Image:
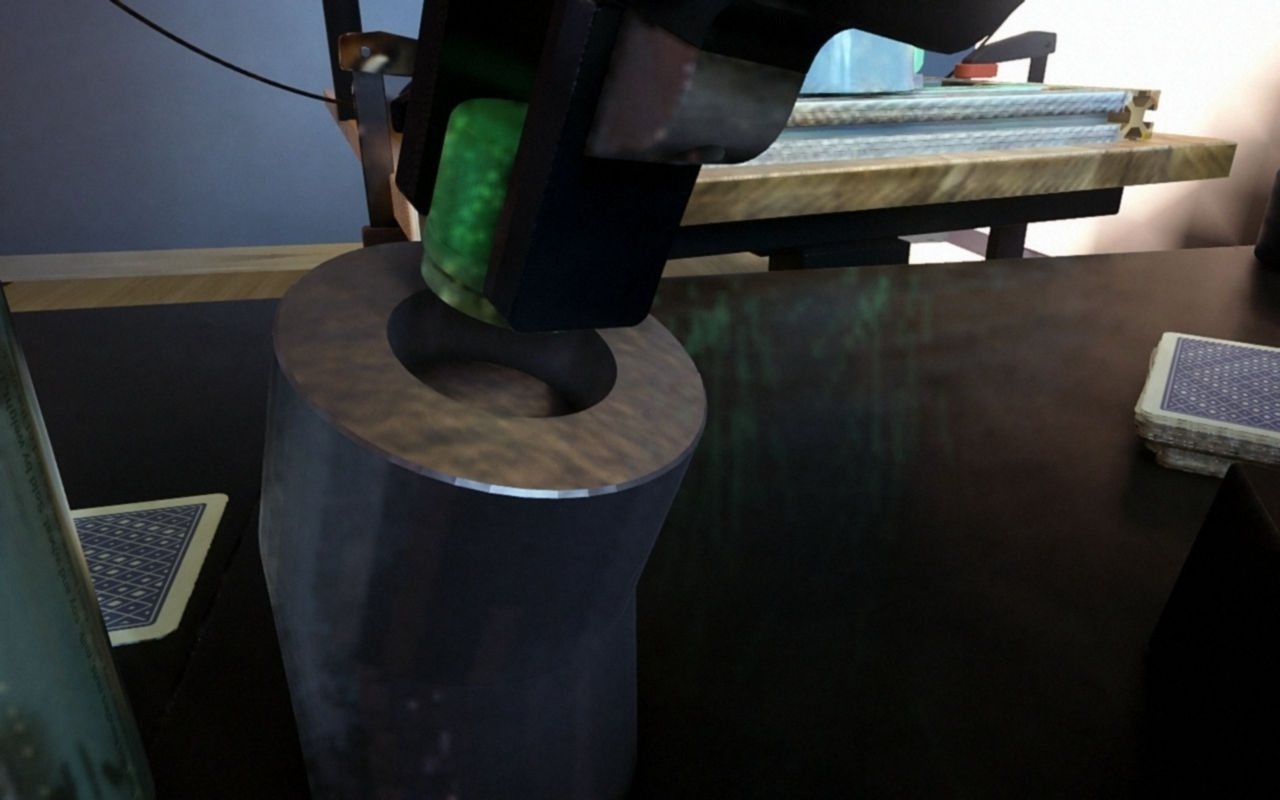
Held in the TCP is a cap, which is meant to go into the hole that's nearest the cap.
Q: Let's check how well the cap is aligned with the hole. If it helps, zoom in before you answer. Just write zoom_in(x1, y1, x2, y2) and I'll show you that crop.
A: zoom_in(260, 120, 740, 600)
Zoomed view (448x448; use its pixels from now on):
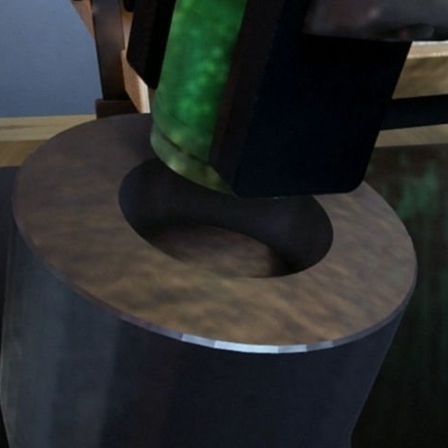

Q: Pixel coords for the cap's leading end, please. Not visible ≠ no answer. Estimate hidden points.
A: (233, 154)

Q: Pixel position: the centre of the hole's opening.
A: (229, 209)

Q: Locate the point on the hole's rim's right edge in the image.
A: (333, 236)

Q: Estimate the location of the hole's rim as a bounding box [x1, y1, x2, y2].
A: [118, 153, 333, 277]

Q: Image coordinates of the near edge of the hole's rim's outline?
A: (214, 272)

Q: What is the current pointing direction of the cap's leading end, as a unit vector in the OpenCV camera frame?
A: [-0.31, 0.80, 0.52]

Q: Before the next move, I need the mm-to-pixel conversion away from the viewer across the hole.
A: 3.7

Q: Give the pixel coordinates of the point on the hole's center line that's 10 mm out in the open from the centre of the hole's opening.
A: (245, 149)

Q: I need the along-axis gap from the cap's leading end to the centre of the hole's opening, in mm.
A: 2.9 mm

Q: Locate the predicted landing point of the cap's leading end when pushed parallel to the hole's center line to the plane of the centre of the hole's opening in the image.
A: (229, 171)

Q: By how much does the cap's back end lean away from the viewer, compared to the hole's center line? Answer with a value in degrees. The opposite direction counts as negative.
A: 1

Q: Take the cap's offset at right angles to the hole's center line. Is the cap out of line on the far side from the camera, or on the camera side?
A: On the far side from the camera, 10.9 mm.

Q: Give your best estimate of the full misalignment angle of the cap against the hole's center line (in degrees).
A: 2 degrees
